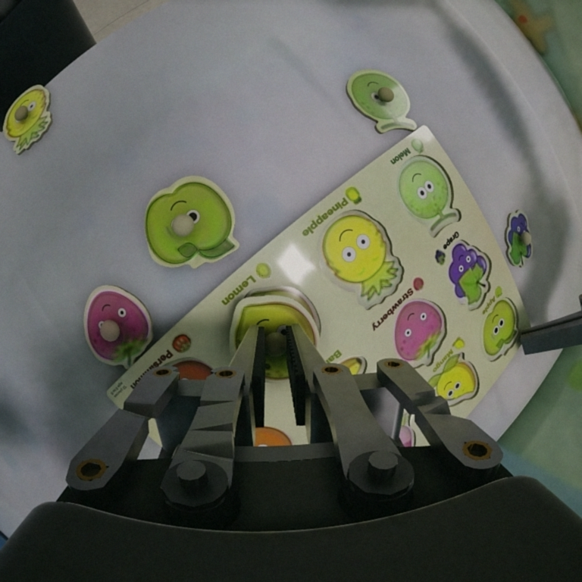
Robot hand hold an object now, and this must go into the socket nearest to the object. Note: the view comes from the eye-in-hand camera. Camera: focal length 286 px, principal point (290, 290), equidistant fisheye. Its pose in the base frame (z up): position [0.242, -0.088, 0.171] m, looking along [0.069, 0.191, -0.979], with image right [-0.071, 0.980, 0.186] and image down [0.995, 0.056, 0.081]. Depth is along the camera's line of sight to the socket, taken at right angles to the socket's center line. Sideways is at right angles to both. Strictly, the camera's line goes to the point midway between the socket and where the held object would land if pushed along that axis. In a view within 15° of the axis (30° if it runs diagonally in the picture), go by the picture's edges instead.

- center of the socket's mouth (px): (280, 329)
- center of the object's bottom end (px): (274, 339)
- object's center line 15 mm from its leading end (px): (275, 348)
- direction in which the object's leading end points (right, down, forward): [-0.08, -0.11, 0.99]
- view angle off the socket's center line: 15°
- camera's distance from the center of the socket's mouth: 17.1 cm
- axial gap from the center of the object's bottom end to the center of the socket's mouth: 0.012 m
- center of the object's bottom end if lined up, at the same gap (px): (283, 334)
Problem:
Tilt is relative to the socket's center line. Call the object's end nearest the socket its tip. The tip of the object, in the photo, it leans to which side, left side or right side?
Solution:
right
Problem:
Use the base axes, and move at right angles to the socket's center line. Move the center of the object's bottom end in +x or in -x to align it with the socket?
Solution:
-x
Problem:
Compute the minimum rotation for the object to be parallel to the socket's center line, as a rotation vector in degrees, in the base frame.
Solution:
[-6, -2, 0]
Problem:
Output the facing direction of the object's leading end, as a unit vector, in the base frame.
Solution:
[-0.04, 0.11, -0.99]
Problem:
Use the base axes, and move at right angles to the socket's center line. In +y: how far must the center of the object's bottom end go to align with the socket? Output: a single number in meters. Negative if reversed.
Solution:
0.005
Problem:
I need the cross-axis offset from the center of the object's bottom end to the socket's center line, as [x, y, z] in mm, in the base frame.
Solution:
[-3.0, 4.7, 0.0]
